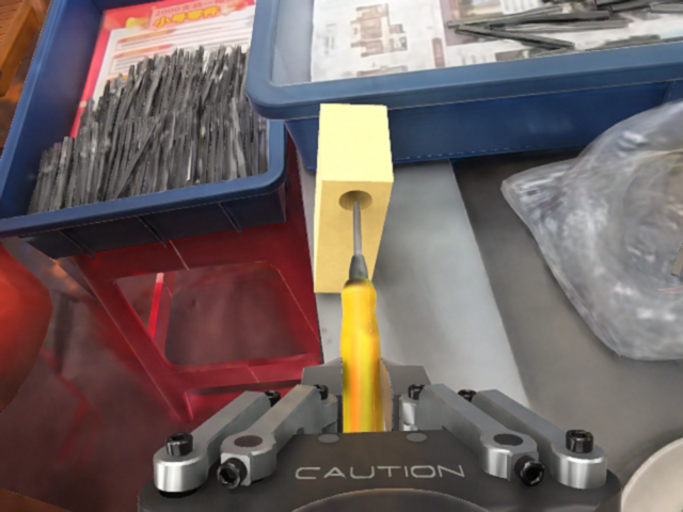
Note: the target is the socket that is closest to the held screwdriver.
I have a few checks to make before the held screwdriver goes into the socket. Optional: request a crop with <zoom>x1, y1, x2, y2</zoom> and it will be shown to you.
<zoom>270, 180, 410, 320</zoom>
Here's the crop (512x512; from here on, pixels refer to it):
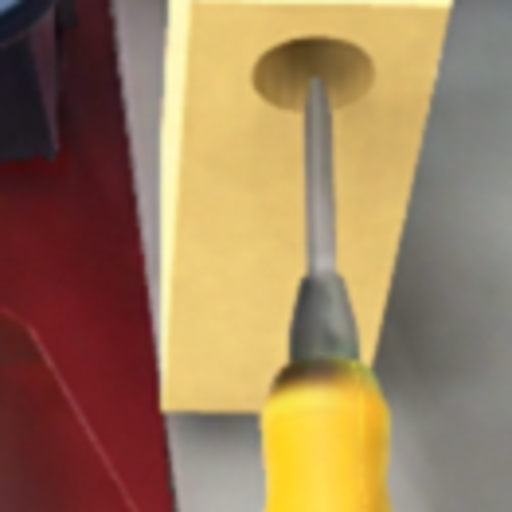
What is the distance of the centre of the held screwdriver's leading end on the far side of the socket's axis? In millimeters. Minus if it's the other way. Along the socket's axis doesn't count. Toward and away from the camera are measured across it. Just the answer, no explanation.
-0.9
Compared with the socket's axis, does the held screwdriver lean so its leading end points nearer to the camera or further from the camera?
nearer
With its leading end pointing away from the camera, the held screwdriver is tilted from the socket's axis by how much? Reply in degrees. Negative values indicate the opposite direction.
-6
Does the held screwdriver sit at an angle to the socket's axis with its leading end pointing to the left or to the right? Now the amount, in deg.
1° right
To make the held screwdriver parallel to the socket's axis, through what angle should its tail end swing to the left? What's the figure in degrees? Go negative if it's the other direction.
-1
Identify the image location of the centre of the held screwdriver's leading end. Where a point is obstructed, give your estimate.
(316, 80)
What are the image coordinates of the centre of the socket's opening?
(313, 75)
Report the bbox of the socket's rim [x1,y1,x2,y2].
[251, 36, 375, 112]
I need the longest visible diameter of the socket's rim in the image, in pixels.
124
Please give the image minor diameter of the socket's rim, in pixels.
76
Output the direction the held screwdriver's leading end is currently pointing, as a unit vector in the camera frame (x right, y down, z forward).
[-0.01, -0.90, 0.44]
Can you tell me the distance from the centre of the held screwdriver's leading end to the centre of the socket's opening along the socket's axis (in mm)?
1.4
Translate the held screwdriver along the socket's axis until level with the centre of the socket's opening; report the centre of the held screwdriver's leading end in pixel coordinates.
(316, 70)
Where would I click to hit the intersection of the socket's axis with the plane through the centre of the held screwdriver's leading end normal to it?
(314, 85)
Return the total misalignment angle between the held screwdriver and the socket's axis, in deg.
6
